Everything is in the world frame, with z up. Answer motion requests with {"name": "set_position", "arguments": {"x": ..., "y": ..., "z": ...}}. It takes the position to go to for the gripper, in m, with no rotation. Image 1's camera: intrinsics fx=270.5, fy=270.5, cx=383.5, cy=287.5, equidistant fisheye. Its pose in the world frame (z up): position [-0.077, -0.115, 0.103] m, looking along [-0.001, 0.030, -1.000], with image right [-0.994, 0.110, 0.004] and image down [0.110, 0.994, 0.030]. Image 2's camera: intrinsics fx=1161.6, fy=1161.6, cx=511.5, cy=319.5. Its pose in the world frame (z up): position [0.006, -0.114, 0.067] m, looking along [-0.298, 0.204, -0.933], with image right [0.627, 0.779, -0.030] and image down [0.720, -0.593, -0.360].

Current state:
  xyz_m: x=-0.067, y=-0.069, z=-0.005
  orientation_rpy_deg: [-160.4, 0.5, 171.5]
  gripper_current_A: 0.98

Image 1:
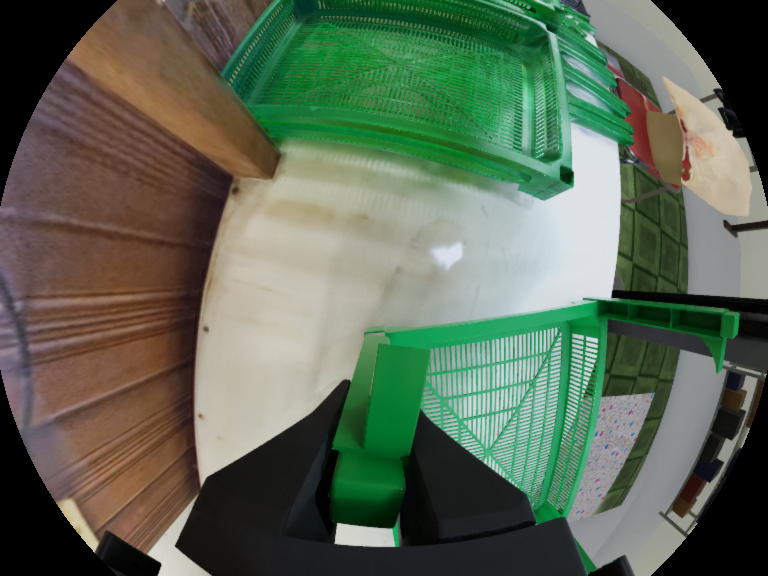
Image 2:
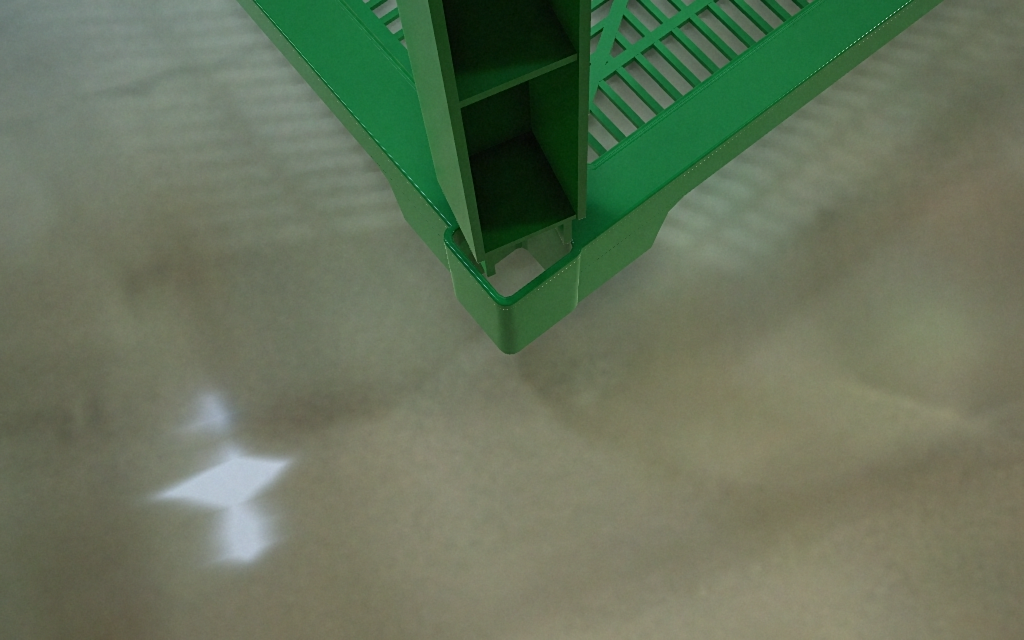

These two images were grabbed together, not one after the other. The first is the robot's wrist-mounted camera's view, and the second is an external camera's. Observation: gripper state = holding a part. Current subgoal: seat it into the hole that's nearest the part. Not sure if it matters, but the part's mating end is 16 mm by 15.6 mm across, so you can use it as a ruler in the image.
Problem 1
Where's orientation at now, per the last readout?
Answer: [-160.4, 0.5, 171.5]

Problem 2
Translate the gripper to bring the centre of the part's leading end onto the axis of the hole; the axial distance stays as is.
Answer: {"name": "set_position", "arguments": {"x": -0.067, "y": -0.069, "z": -0.005}}
